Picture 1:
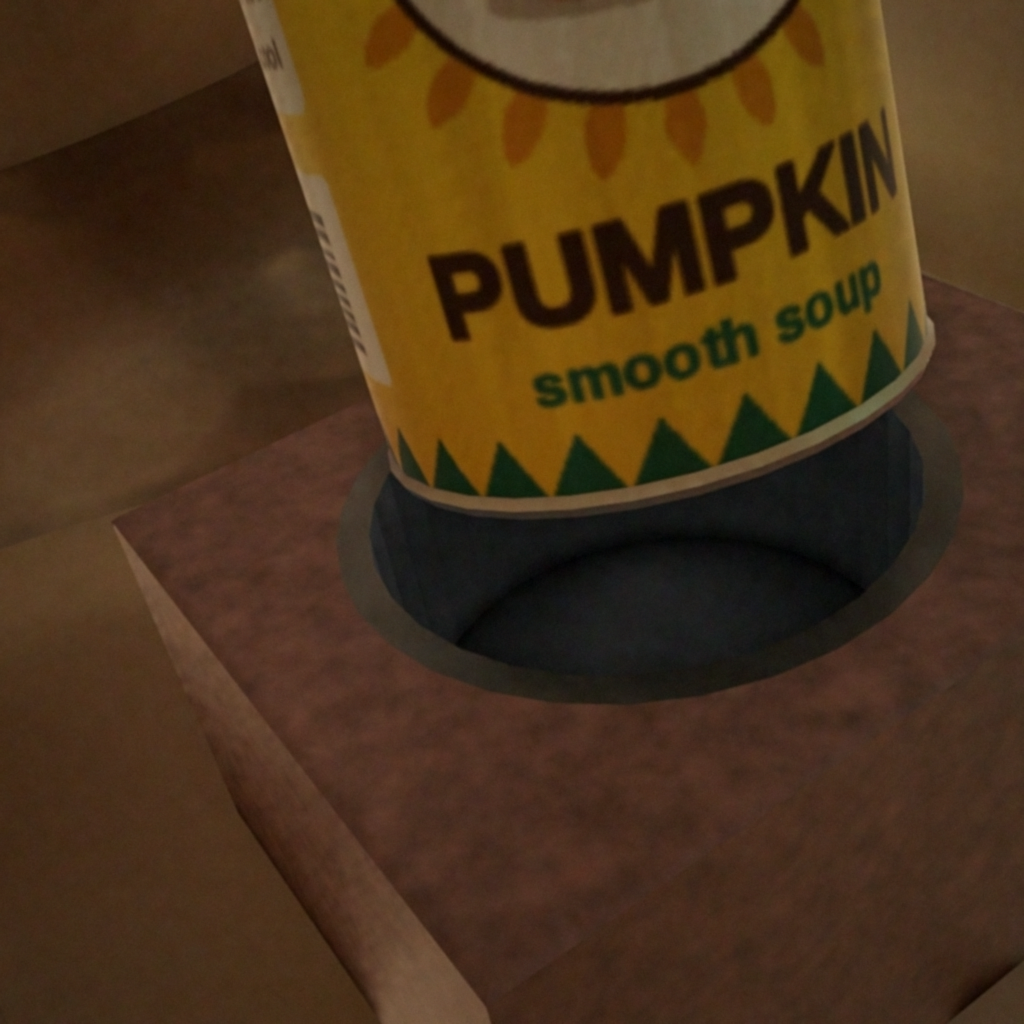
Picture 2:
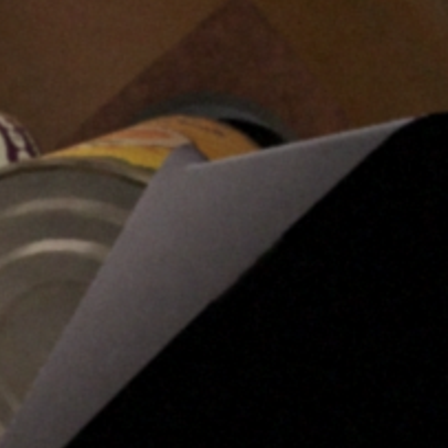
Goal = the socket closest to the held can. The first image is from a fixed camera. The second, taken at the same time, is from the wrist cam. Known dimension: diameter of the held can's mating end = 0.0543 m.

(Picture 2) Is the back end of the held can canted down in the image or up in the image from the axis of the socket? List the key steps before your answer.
Leading end at (183, 224)
10 mm back along its center line: (176, 233)
If it were straight, that would be at (171, 225)
The difference has a component of 8.2 px down in the image
At about 4.29 px/mm, that's 8.2 / 4.29 = 1.9 mm
Its back end leans asin(1.9 / 10) = 11° that way, so its leading end points up in the image
Answer: down
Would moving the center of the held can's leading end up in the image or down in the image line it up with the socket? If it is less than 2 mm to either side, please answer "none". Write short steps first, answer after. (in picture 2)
Leading end at (183, 224), socket at (202, 212)
Gap along the axis ≈ 9.0 mm
Pushed straight in, it lands at (192, 224)
Its miss has a component of 12.0 px down in the image
Scale that way ≈ 3.86 px/mm
Offset = 12.0 / 3.86 = 3.1 mm
Answer: up
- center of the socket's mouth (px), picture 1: (638, 483)
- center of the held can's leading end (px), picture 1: (652, 390)
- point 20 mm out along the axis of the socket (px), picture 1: (613, 310)
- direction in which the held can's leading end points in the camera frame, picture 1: [0.26, 0.88, 0.40]
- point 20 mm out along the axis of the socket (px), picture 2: (181, 212)
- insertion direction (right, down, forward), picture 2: [0.44, -0.01, 0.90]
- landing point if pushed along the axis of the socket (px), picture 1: (662, 463)
